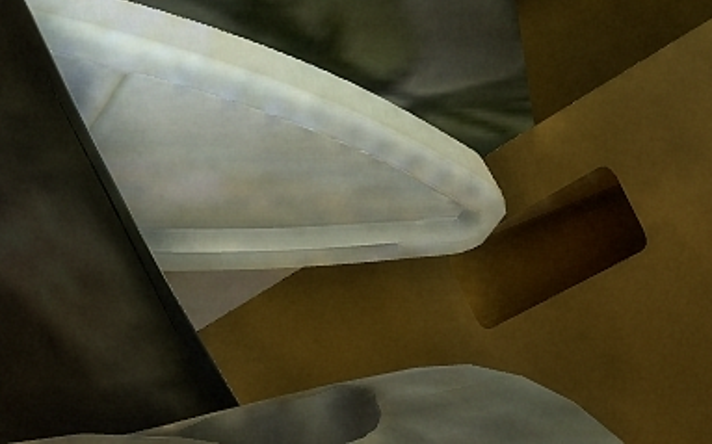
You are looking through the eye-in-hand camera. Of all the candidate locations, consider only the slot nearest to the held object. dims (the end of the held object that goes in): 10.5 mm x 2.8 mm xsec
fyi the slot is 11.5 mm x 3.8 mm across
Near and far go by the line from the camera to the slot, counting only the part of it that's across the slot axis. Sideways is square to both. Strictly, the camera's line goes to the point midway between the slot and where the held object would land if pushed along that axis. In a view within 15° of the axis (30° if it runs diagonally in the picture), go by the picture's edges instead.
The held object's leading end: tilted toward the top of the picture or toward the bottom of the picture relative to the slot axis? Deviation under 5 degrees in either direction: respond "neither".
Down

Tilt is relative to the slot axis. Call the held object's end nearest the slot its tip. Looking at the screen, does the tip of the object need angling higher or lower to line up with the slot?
Higher

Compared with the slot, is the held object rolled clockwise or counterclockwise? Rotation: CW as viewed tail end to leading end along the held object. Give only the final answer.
Counterclockwise

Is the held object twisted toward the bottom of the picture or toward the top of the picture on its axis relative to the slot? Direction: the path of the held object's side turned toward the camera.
Up

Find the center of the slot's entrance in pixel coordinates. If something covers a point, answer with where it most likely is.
(543,250)

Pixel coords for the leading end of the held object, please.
(485,206)

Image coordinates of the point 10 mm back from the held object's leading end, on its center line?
(298,174)

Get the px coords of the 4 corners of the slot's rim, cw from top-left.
(445,254), (608,161), (651,246), (482,332)

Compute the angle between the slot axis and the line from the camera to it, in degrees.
46

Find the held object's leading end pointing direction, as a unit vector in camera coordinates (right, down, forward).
[0.81, 0.21, 0.55]

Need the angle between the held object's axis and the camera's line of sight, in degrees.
48

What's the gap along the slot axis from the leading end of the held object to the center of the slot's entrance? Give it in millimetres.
2.8 mm

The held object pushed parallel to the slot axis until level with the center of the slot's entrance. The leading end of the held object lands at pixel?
(530,188)

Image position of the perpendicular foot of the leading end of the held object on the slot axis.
(498,269)

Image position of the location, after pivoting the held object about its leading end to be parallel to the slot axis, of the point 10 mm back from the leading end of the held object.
(311,273)
